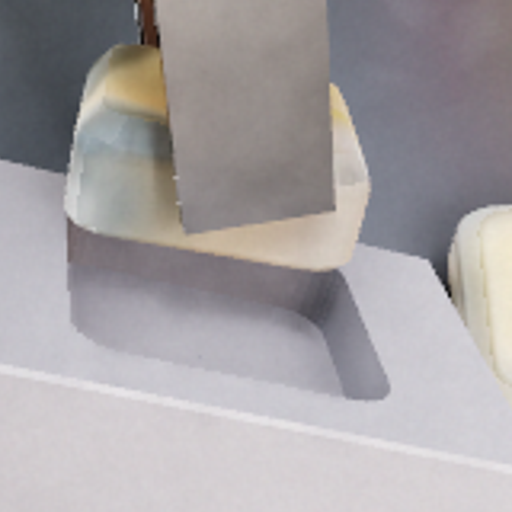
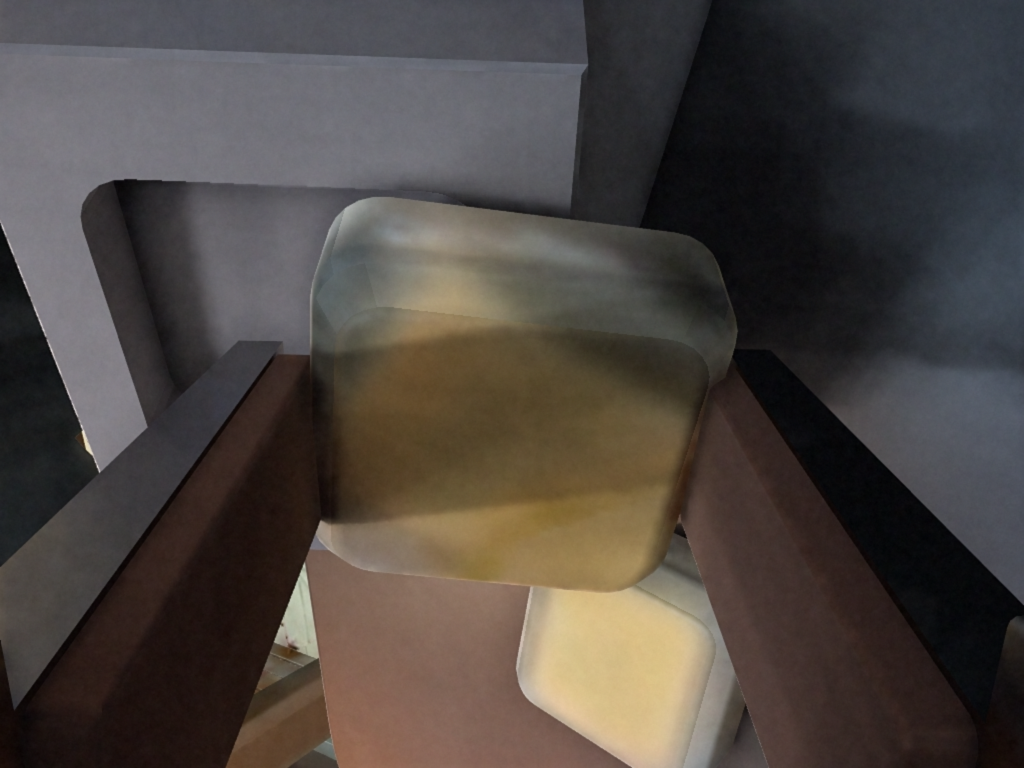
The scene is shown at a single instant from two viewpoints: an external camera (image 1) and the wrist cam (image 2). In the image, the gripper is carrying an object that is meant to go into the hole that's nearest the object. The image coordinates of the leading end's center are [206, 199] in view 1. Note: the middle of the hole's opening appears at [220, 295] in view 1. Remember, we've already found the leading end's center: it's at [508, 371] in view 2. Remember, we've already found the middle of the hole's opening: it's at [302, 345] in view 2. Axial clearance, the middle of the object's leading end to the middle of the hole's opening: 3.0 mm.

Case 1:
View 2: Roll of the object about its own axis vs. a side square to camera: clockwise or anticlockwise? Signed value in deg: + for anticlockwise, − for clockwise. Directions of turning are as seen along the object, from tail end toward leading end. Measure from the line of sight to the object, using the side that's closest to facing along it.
-7

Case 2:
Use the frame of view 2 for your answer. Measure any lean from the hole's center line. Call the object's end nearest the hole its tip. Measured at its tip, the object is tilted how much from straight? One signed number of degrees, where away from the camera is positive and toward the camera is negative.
+6°

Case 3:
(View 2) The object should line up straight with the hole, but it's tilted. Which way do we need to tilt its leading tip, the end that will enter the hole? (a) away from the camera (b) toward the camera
b

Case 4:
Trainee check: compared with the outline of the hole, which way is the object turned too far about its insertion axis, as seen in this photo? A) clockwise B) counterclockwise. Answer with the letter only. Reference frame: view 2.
A

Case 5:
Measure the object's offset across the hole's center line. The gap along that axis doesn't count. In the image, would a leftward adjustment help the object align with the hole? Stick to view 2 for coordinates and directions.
Yes

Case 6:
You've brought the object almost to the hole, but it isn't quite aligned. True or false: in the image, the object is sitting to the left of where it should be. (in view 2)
False
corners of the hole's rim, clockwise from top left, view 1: [63, 196], [337, 259], [402, 410], [71, 342]
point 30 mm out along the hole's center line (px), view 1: [311, 32]
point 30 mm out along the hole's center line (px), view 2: [228, 616]
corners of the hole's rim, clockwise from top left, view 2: [65, 176], [488, 192], [484, 474], [159, 463]
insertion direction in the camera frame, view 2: [0.02, -0.68, 0.73]
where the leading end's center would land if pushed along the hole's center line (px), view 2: [509, 350]
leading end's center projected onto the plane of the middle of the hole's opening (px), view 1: [199, 221]
